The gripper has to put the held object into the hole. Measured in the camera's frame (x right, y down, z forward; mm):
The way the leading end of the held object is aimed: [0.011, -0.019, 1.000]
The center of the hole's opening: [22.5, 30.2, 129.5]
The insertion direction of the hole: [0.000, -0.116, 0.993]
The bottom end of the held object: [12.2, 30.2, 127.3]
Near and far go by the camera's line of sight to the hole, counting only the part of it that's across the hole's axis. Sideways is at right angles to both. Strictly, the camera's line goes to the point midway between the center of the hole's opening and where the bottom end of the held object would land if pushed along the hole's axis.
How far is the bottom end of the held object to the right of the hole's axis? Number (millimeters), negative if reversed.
-9.6
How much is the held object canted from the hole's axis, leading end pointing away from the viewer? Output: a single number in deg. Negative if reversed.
5
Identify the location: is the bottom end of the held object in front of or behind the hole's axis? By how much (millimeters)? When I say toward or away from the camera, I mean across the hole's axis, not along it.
in front, 4.0 mm
